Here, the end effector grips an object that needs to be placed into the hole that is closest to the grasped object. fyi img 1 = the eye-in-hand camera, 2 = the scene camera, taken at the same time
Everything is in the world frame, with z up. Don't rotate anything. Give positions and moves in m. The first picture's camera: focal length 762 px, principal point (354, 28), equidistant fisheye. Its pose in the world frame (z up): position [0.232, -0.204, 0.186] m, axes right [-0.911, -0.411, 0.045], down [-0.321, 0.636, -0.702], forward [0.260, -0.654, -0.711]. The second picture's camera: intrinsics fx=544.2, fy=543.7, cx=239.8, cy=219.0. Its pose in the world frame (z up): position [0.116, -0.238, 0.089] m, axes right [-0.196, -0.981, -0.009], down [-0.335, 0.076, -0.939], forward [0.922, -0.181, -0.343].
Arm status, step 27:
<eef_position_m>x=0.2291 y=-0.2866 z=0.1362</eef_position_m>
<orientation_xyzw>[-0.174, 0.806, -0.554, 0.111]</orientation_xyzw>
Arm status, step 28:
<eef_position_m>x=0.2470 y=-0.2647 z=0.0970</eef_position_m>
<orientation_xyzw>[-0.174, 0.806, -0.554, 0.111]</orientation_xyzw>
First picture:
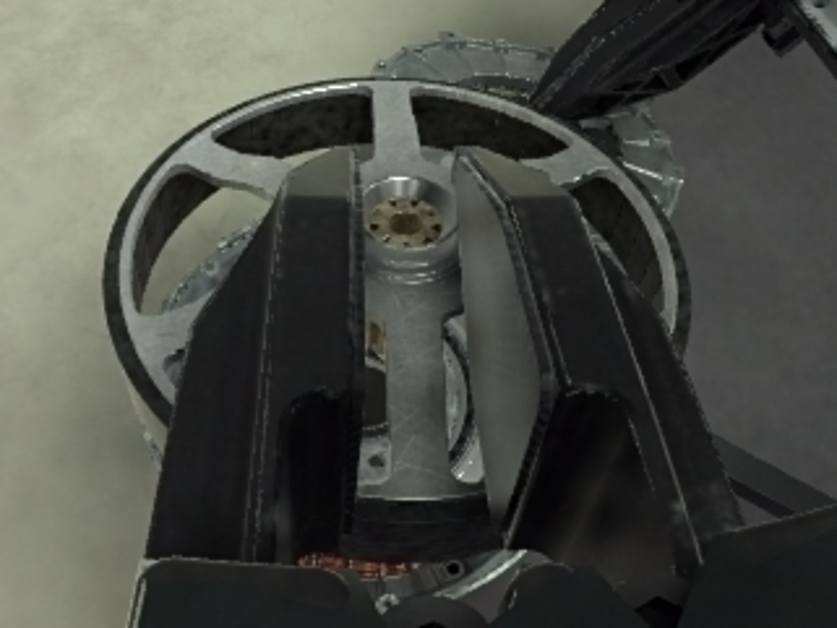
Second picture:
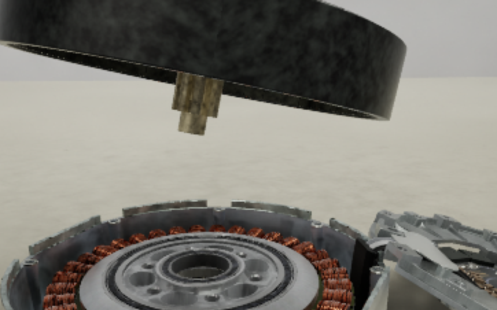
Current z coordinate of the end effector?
0.0970

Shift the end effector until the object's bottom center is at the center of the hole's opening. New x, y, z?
x=0.2502 y=-0.2661 z=0.0620

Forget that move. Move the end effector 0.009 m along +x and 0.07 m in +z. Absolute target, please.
x=0.2560 y=-0.2647 z=0.1670

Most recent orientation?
[-0.174, 0.806, -0.554, 0.111]
